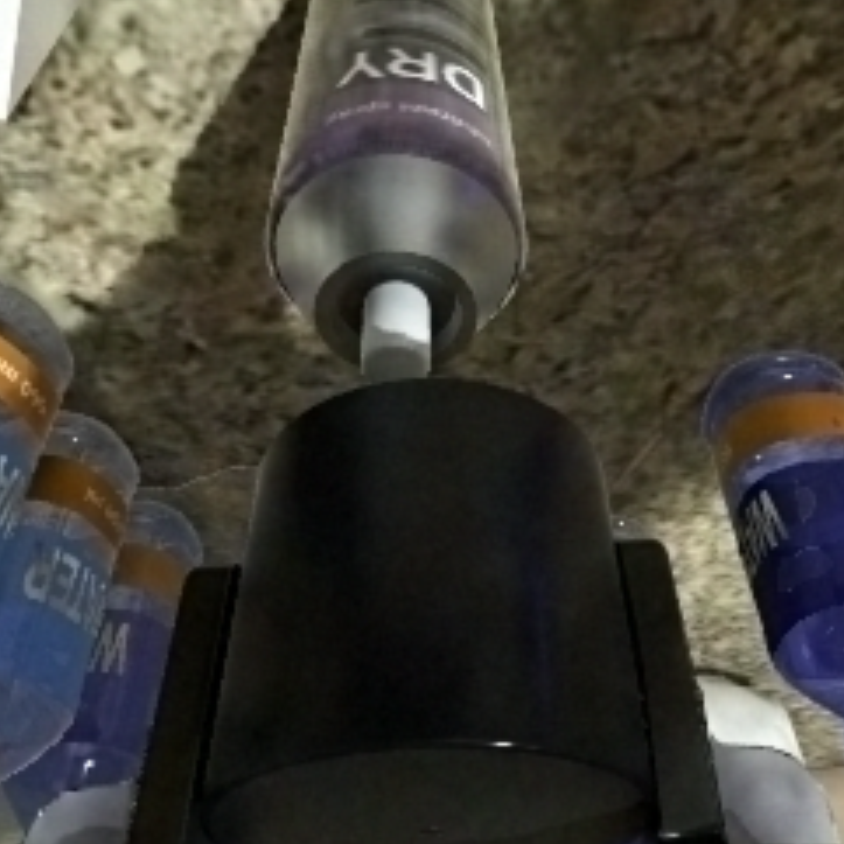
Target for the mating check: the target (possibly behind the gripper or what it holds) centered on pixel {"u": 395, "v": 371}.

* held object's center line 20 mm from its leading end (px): (433, 617)
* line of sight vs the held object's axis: 54 degrees
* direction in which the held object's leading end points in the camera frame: [-0.04, -0.74, 0.67]
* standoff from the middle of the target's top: 27.4 mm
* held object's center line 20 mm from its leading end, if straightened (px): (435, 617)
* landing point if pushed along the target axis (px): (430, 367)
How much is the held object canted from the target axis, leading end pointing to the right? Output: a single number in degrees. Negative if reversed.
1
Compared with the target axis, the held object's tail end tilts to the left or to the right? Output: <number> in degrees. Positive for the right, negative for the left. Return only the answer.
-1
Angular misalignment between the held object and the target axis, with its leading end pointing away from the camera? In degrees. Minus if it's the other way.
0
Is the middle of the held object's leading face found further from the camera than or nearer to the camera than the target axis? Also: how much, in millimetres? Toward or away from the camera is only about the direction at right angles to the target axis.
1.0 mm nearer
